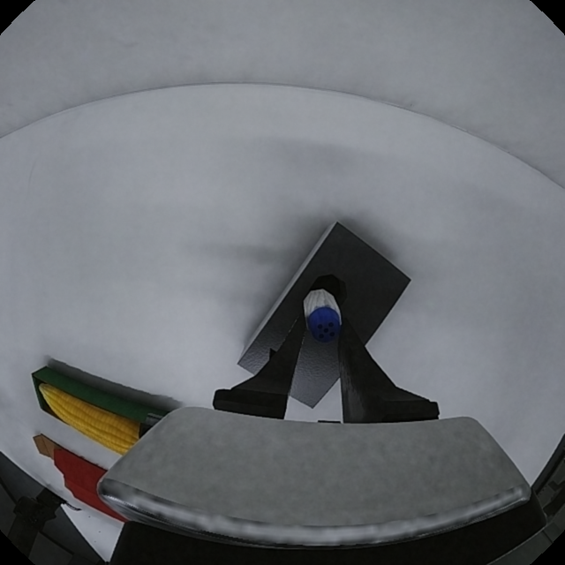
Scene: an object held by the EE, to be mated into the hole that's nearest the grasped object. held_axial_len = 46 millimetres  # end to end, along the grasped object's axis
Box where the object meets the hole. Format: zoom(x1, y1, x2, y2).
zoom(260, 260, 360, 360)
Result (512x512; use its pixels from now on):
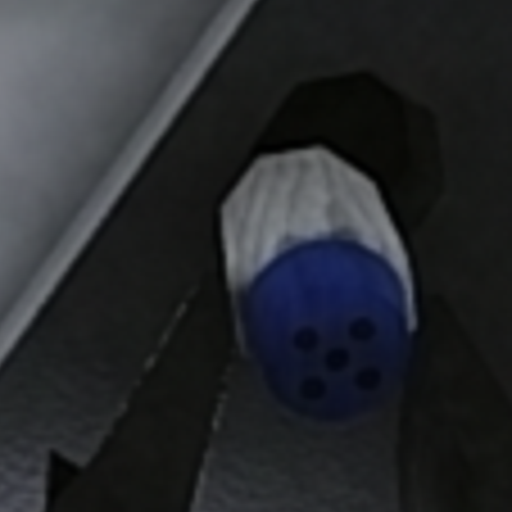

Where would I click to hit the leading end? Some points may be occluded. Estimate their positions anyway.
[300, 220]

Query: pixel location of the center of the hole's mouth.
[349, 169]

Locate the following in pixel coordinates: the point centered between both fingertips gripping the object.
[317, 305]

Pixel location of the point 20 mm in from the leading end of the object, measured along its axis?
[314, 272]

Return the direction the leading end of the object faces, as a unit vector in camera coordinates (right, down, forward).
[0.04, -0.26, 0.96]

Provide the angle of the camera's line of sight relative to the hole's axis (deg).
13.4°

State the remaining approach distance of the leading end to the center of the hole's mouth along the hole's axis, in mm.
Can't tell exactly when looking along the axis: probably 0 to 10 mm. A side view would settle it.

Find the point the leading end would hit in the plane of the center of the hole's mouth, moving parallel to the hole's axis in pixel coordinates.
[298, 218]

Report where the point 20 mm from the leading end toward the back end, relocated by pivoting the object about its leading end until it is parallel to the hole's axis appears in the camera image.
[319, 251]

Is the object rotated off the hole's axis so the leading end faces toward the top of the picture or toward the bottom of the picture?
up

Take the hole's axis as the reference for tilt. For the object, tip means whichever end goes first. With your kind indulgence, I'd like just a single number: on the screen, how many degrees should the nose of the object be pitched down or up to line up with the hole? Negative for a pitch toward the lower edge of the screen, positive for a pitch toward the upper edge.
-8.4°

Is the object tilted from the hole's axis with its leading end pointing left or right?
right

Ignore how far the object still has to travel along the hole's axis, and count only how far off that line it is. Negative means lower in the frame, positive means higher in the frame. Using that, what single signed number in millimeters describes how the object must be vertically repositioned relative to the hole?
+7 mm

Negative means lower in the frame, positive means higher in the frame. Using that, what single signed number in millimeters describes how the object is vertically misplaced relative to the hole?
-7 mm

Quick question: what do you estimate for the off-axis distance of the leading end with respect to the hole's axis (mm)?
10 mm
